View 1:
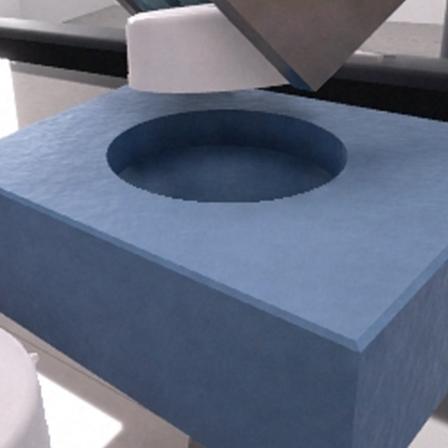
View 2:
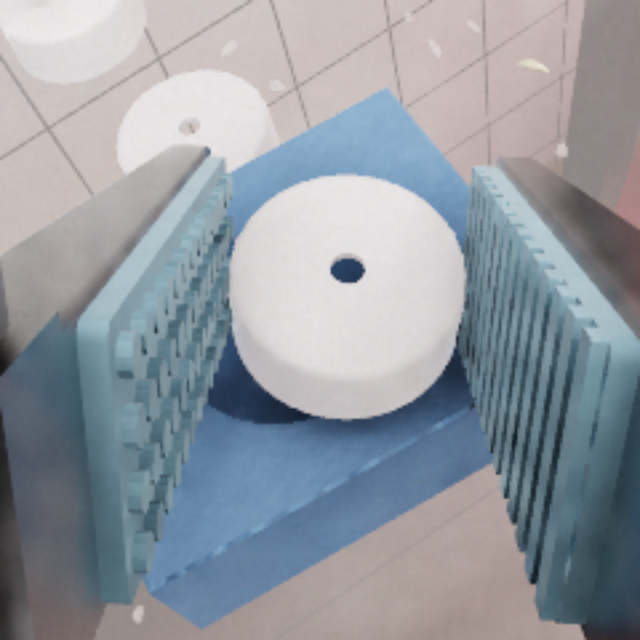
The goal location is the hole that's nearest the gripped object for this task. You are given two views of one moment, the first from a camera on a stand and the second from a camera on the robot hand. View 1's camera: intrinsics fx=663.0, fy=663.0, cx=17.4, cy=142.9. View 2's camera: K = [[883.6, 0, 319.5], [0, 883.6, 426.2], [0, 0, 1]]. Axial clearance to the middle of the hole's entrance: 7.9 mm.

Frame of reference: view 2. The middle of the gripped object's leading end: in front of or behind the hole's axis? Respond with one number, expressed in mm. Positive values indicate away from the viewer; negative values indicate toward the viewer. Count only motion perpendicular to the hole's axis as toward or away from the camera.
-8.3
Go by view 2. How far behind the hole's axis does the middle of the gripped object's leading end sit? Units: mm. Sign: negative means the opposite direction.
-8.3
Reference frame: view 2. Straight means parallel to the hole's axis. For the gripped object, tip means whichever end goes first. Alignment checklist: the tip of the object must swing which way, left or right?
right
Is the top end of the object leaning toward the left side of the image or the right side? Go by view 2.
Right side
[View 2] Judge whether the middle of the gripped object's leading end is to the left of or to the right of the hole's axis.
Right
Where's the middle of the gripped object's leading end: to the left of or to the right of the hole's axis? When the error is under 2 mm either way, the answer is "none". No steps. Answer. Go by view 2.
Right
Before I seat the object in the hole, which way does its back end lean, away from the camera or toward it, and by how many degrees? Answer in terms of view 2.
Toward the camera, by 5 degrees.
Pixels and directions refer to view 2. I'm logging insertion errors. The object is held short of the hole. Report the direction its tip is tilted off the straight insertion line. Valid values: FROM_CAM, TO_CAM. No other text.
FROM_CAM
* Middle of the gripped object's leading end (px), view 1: (222, 76)
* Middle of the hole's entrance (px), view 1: (220, 149)
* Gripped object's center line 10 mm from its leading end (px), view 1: (219, 14)
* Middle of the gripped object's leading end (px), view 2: (345, 314)
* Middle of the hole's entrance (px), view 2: (284, 315)
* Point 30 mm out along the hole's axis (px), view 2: (231, 181)
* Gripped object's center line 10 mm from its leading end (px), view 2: (347, 274)
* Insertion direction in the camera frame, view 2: [0.17, 0.41, 0.90]
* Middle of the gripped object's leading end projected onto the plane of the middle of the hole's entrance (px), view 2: (353, 343)
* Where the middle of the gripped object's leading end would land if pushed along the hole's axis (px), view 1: (222, 121)
